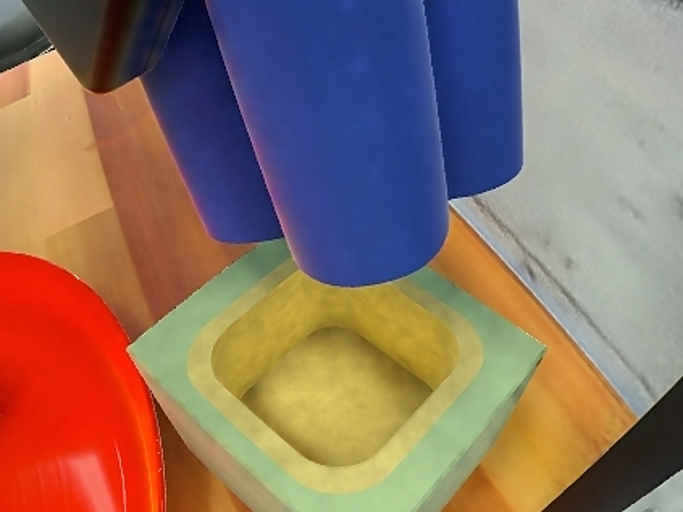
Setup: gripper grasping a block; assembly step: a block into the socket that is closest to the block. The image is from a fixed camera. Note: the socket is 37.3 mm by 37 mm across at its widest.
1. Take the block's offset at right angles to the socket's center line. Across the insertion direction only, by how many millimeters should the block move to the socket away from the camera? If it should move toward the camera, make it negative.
-3.1 mm

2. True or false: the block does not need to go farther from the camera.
True

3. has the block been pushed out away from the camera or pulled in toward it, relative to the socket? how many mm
pushed out away from the camera, 3.1 mm

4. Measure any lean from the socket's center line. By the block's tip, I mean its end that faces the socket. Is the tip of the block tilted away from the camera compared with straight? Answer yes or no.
no

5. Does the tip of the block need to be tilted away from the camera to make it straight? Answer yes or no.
yes

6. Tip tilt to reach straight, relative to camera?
8° away from the camera.

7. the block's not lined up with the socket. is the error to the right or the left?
to the right

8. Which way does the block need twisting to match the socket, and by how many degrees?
Clockwise, 3°

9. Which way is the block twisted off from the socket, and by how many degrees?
Counterclockwise, 3°

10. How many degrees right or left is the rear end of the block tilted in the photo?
13° left.

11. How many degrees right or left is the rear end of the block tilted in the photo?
13° left.
